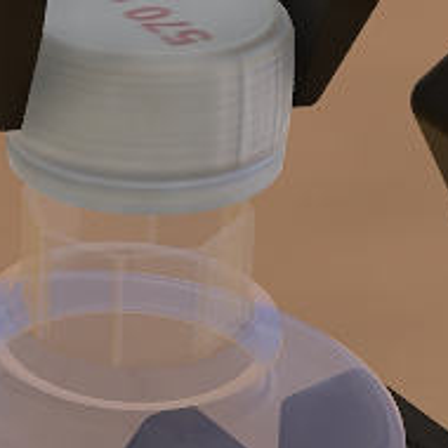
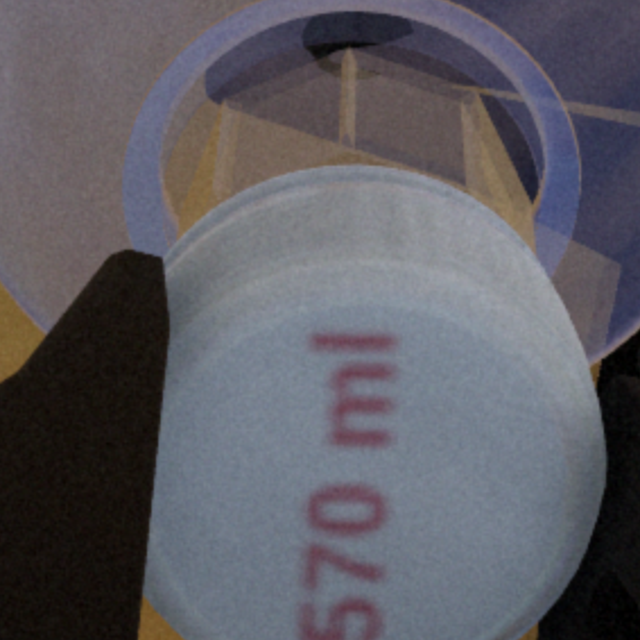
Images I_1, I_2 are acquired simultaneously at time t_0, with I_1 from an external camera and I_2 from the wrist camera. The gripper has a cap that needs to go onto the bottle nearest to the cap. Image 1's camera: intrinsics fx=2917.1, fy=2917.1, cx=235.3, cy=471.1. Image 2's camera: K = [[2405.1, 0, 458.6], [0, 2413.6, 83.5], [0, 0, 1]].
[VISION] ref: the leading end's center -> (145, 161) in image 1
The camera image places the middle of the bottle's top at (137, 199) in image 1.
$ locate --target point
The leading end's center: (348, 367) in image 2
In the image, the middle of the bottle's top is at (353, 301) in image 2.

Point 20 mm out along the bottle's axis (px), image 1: (143, 47)
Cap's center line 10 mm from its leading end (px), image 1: (147, 80)
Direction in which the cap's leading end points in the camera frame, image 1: [-0.03, 0.87, 0.48]
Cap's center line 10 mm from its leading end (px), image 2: (354, 432)
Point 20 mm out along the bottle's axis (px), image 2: (350, 456)
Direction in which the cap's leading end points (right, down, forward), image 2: [-0.08, -0.34, 0.94]
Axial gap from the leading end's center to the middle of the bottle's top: 6.2 mm
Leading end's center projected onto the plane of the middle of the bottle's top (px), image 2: (349, 321)
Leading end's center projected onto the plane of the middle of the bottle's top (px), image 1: (143, 207)

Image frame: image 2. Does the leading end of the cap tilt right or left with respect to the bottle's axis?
Left

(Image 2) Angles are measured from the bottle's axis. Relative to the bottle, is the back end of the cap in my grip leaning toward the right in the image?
Yes

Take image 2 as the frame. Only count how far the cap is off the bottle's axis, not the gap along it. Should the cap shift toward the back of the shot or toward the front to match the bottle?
Toward the front

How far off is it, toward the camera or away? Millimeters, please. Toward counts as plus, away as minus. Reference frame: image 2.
-1.8 mm

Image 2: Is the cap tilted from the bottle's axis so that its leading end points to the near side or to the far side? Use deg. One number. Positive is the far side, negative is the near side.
6

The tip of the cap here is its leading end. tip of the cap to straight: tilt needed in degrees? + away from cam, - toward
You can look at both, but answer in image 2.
-6°
